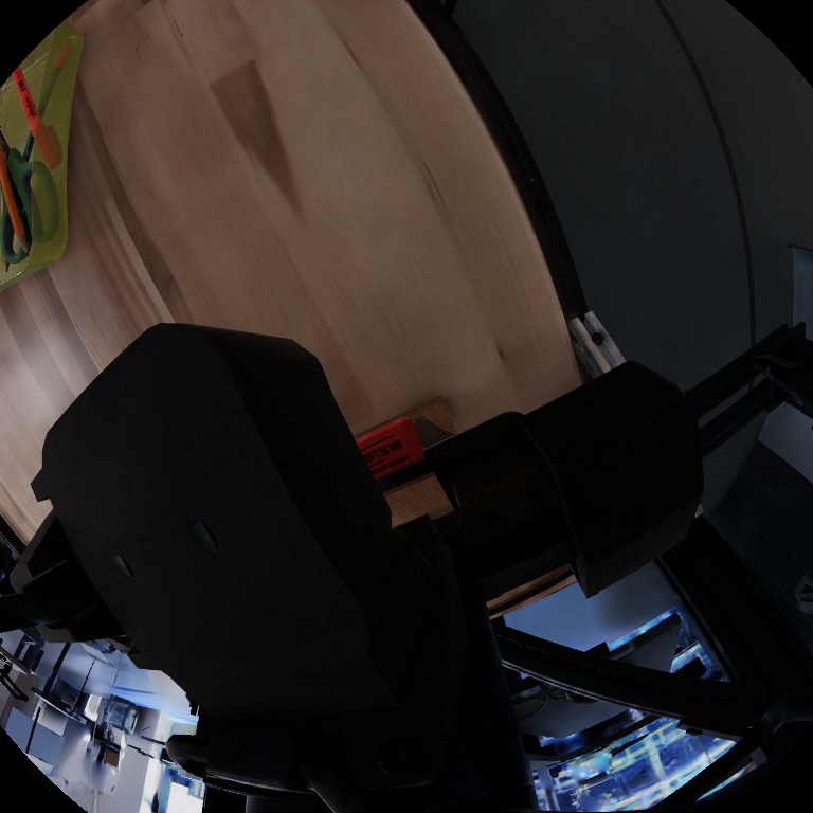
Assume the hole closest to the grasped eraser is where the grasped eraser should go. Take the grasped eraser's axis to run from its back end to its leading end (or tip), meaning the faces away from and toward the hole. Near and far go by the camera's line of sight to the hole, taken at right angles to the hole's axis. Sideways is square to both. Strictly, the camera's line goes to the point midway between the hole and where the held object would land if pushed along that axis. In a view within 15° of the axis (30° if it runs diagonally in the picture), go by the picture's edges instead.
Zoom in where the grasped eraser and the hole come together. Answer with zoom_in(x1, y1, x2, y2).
zoom_in(340, 400, 490, 550)
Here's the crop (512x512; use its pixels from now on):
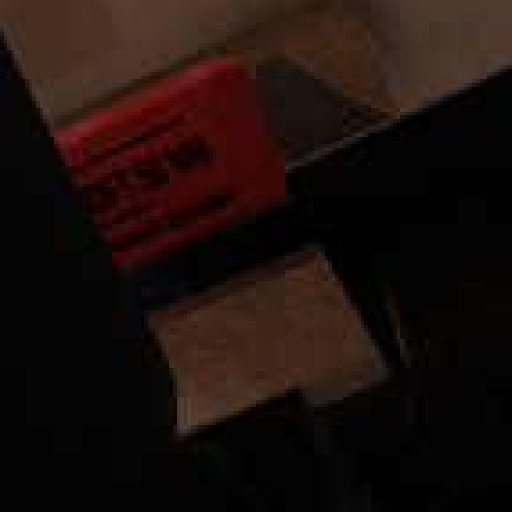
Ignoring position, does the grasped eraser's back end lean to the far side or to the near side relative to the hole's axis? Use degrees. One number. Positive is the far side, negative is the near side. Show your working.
If it were straight, the grasped eraser would be seen about 58° from end-on
It's seen about 63° from end-on
Its back end leans 63 - 58 = 5° to the far side, so its leading end points to the near side
Answer: 5
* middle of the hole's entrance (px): (186, 271)
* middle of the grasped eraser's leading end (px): (165, 234)
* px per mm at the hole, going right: 6.9
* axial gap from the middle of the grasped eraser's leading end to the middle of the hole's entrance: 7.4 mm
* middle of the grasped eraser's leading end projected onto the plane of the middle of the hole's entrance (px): (188, 271)
